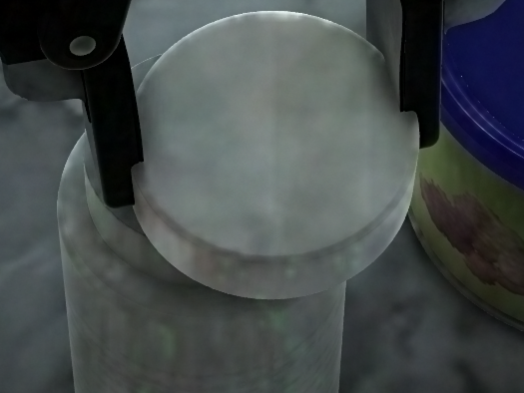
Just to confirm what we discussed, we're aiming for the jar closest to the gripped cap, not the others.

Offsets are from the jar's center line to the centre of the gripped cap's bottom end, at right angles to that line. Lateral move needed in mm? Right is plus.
-11 mm
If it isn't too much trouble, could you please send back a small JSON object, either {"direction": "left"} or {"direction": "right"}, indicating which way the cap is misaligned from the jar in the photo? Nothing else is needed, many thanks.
{"direction": "right"}
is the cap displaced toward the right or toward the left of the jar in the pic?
toward the right
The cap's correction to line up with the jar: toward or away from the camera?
Away
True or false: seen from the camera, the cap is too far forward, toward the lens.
True
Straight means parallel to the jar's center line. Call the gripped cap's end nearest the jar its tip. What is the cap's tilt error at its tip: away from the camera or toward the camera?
The tip is off by 4.7° away from the camera.
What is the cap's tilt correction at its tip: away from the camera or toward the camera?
The tip needs 4.7° toward the camera.
